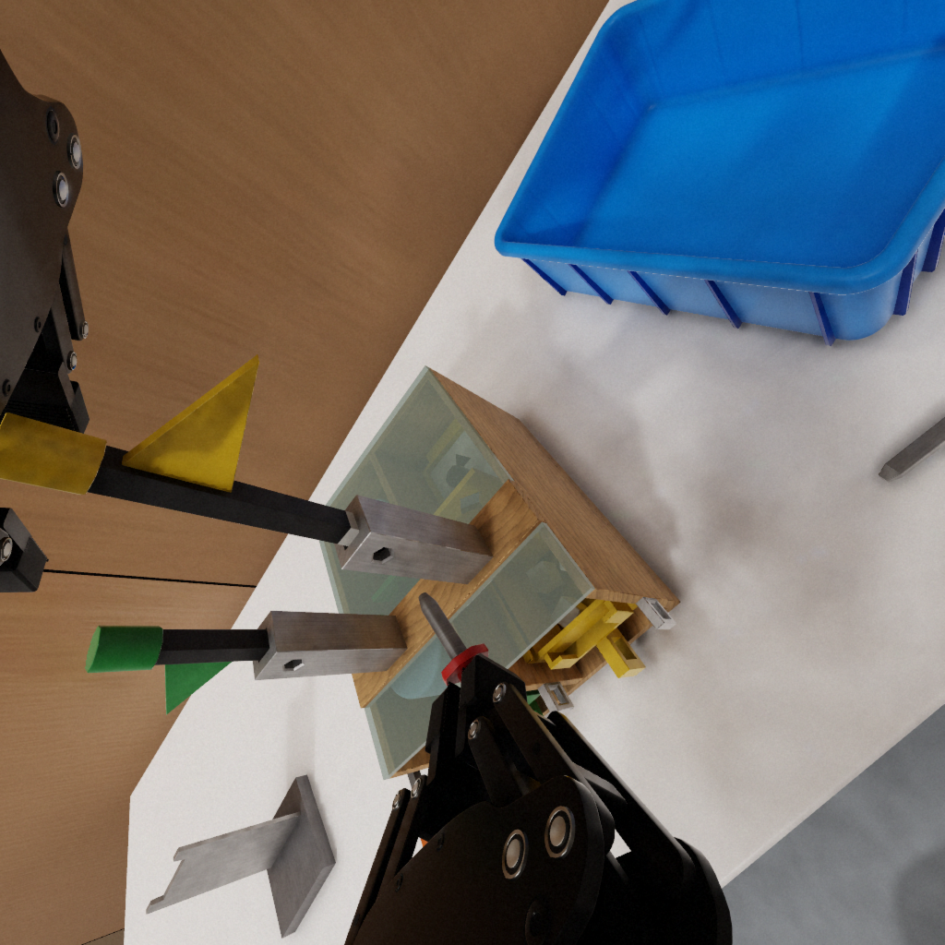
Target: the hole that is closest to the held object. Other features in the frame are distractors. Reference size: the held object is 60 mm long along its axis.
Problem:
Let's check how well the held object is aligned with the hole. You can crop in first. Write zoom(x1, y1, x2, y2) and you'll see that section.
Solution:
zoom(340, 520, 510, 690)
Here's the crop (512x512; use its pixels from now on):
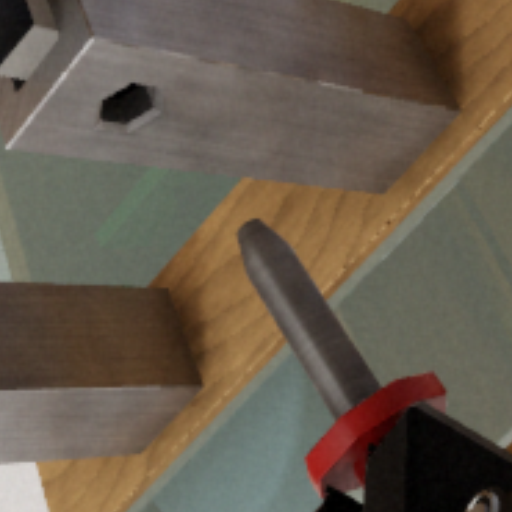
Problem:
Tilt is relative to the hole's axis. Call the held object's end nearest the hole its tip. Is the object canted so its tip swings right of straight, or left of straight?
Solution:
Left
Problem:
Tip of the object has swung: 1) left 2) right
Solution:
1
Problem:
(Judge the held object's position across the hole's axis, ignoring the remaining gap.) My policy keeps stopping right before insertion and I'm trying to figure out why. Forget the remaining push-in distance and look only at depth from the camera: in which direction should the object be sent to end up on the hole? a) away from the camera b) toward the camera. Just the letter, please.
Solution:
b
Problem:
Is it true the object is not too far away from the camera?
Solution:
No
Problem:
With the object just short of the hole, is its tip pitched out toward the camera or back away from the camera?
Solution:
Out toward the camera
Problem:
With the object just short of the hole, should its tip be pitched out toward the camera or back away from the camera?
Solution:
Back away from the camera
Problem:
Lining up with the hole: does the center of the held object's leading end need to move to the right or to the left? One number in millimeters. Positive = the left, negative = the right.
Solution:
7.6
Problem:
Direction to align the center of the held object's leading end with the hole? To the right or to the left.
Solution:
left
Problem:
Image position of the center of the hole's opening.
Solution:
[129, 107]
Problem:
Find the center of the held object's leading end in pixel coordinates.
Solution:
[247, 226]
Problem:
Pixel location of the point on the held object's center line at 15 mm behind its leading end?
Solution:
[312, 330]
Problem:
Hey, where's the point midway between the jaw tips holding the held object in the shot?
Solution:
[414, 461]
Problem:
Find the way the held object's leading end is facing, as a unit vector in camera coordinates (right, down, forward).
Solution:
[-0.55, -0.62, 0.56]
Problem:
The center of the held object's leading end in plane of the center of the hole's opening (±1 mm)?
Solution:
no
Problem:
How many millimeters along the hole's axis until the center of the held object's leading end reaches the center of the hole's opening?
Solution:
20.4 mm
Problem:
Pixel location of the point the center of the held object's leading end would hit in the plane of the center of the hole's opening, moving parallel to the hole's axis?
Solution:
[192, 96]
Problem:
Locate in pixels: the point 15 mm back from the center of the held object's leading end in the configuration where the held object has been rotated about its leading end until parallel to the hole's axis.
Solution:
[295, 336]
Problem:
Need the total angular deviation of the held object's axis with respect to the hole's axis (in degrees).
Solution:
8.8
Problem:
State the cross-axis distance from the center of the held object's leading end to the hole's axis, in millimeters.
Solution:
8.3
